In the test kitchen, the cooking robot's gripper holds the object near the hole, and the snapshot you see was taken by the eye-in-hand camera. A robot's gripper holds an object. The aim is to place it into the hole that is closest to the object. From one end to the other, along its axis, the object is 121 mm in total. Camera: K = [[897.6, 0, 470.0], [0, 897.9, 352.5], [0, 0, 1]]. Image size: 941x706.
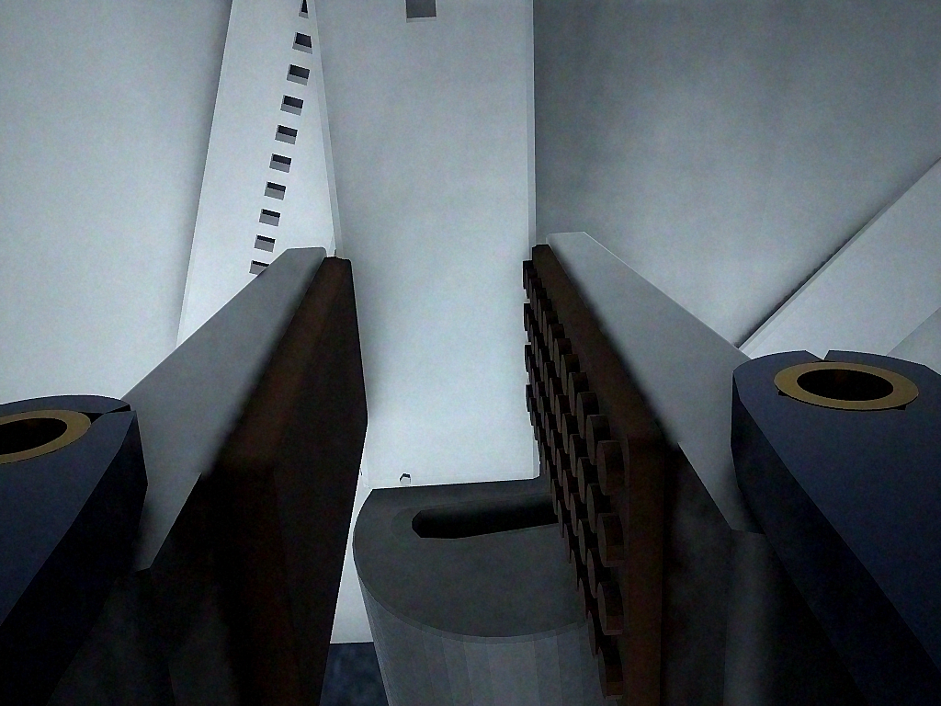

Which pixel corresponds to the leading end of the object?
(451, 480)
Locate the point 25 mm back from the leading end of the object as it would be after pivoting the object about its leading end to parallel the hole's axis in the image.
(424, 303)
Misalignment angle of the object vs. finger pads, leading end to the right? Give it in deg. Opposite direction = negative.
0
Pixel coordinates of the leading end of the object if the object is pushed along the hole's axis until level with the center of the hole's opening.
(453, 494)
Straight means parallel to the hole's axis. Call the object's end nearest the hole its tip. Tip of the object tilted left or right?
Left
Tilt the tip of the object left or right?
Right
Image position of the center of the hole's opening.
(505, 516)
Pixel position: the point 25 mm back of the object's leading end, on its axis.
(439, 294)
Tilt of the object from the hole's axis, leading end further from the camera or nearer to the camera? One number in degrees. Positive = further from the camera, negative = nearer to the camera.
-4
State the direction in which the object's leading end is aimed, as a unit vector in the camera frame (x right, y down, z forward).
[0.04, 0.89, 0.45]
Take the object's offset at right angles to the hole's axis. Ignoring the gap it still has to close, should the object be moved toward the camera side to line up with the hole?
Yes
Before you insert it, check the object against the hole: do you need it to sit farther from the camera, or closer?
Closer
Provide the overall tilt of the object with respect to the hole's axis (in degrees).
6
